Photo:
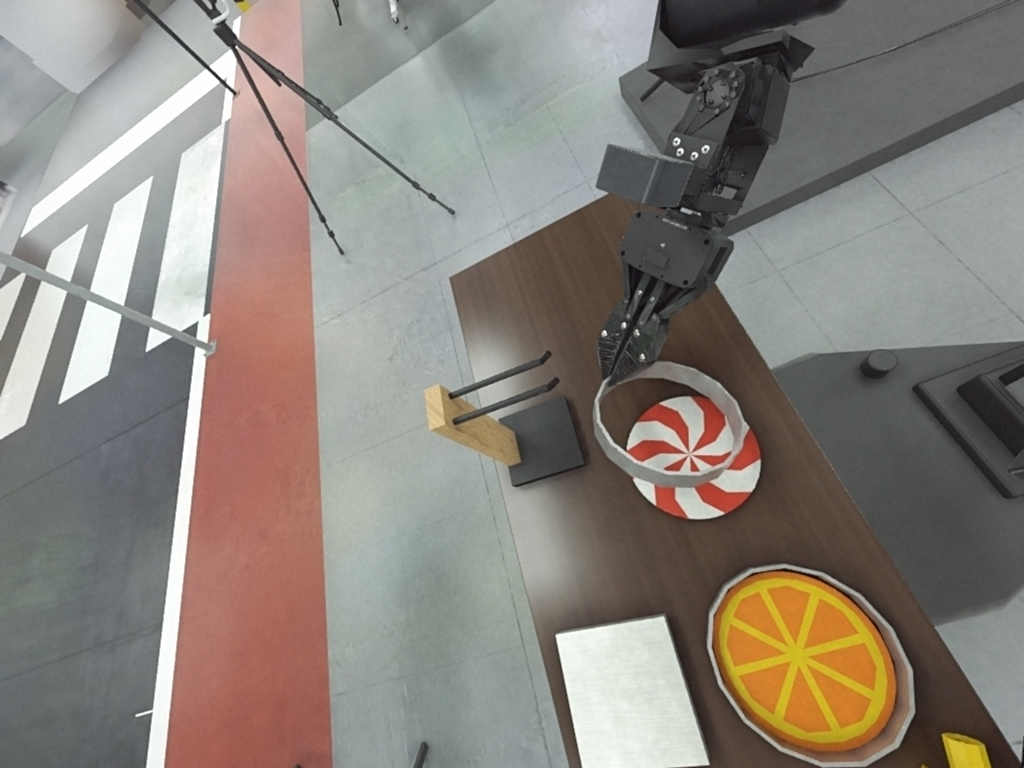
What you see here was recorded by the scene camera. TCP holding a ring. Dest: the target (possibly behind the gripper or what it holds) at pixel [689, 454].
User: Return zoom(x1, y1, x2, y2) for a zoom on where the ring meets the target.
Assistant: zoom(550, 300, 840, 590)
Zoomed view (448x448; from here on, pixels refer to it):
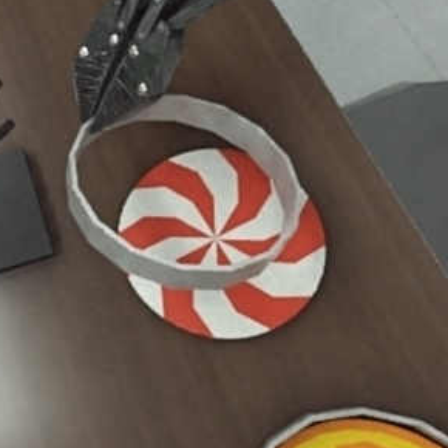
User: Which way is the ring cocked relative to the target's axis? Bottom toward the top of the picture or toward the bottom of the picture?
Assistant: Down
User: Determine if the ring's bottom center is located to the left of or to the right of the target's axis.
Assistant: Left
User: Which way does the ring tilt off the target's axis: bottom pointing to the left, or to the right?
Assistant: Left
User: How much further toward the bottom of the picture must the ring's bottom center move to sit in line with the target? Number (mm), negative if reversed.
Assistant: +24
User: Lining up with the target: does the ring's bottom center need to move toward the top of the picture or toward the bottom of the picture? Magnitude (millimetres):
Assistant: 24 mm down
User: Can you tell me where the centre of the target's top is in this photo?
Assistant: [215, 238]
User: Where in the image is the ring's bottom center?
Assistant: [173, 194]
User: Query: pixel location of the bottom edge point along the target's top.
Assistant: [231, 338]
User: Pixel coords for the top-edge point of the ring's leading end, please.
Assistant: [151, 116]
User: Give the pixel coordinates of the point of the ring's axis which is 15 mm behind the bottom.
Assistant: [178, 180]
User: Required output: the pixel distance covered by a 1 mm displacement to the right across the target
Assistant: 1.5
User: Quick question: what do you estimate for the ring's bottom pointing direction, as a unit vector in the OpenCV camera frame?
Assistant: [0.05, 0.67, 0.74]
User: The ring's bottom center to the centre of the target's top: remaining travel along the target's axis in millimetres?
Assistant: Unclear from nearly end-on: about 17 to 67 mm. A side view would settle it.
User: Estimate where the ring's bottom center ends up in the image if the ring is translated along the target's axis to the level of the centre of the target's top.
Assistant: [177, 208]
